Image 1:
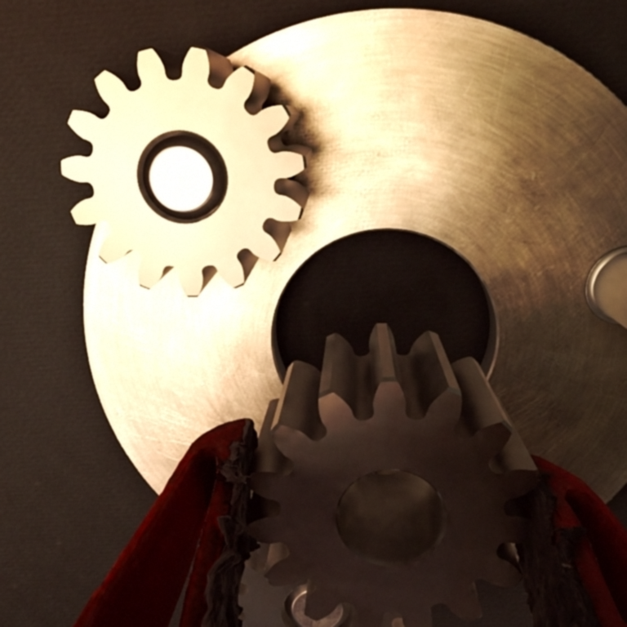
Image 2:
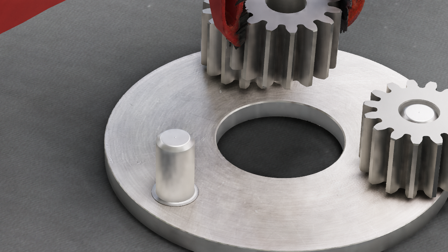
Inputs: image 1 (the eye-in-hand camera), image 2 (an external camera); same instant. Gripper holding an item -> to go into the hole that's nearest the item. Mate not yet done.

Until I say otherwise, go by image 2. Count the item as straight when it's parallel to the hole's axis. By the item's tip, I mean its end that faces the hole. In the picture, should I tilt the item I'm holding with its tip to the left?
No
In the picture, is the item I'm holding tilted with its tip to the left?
Yes
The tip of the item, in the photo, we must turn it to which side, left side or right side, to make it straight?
right
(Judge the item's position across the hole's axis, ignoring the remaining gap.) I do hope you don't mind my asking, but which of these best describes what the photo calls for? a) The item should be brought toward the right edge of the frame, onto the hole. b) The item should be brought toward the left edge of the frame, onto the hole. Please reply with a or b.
a
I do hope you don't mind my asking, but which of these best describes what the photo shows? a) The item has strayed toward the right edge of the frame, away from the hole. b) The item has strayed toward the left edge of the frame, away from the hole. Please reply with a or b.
b
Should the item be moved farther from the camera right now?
No
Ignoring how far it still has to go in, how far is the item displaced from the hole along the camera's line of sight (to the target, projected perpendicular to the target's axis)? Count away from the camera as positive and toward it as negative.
+6.2 mm
